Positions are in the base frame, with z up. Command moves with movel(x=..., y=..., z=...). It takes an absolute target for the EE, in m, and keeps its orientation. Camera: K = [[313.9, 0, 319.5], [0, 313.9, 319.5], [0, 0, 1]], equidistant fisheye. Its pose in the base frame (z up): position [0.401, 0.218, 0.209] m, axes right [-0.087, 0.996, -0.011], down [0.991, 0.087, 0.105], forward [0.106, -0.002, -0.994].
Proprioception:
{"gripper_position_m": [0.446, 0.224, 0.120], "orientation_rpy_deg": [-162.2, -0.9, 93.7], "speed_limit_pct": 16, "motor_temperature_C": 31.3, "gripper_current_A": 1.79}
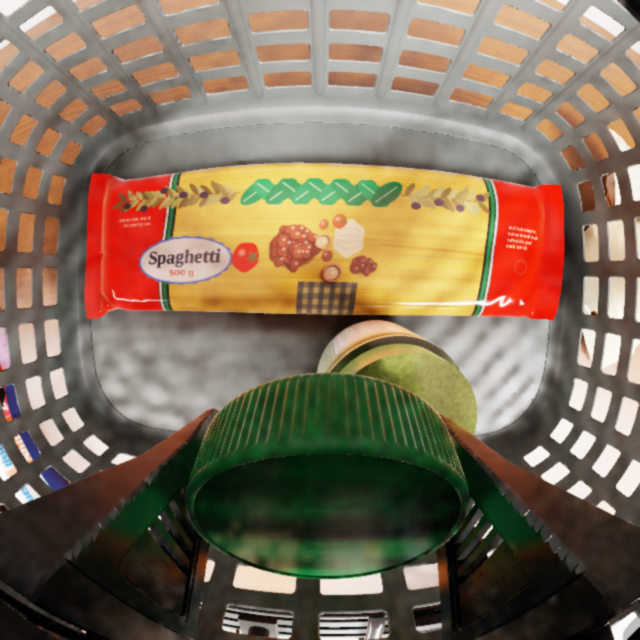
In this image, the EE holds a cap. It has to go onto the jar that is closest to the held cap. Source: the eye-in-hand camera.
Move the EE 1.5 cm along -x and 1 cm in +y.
movel(x=0.431, y=0.234, z=0.120)
